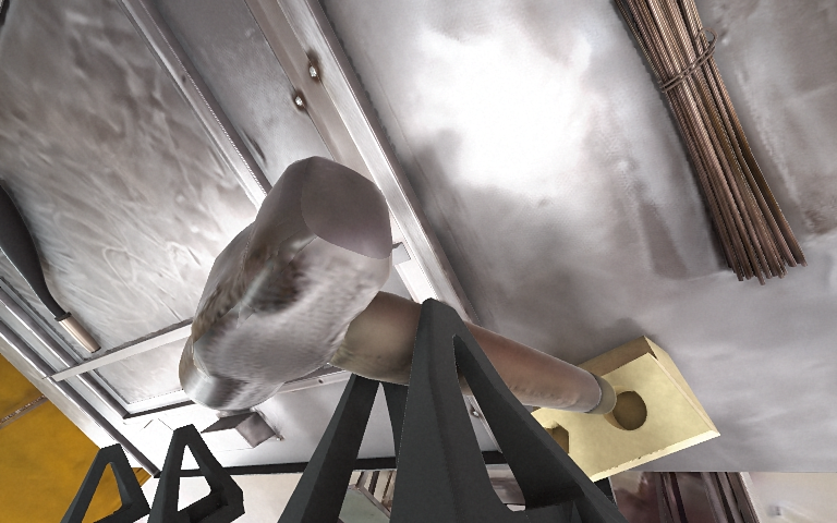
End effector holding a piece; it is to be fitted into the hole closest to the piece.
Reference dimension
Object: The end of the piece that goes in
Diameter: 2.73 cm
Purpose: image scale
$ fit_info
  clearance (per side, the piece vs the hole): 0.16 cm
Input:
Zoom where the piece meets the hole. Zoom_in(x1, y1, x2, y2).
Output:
zoom_in(490, 290, 670, 470)
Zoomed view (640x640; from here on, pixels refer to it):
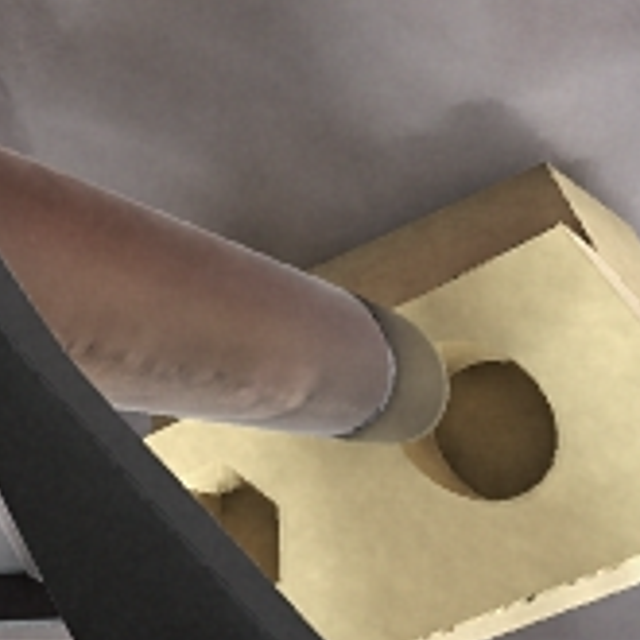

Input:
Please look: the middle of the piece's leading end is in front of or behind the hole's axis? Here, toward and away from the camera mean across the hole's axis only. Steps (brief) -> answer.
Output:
Leading end at x=378, y=374, hole at x=468, y=418
Gap along the axis ≈ 18.1 mm
Pushed straight in, it lands at x=409, y=387
Its miss has a component of 65.2 px away from the viewer
Scale that way ≈ 5.6 px/mm
Offset = 65.2 / 5.6 = 11.6 mm
Final answer: behind

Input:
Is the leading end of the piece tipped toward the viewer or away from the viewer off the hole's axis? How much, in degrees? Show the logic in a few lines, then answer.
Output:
If it were straight, the piece would be seen about 19° from end-on
It's seen about 18° from end-on
Its rear end leans 19 - 18 = 1° toward the viewer, so its leading end points away from the viewer
Final answer: away, 1°

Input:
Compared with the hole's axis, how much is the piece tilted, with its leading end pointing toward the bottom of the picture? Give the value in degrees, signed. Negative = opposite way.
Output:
-2
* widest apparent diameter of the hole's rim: 183 px
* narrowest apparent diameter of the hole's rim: 145 px
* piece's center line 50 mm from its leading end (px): x=279, y=346
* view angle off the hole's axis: 16°
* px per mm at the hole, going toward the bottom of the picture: 4.9
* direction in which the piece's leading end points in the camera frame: [0.71, 0.36, 0.60]
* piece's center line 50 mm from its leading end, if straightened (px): x=275, y=332
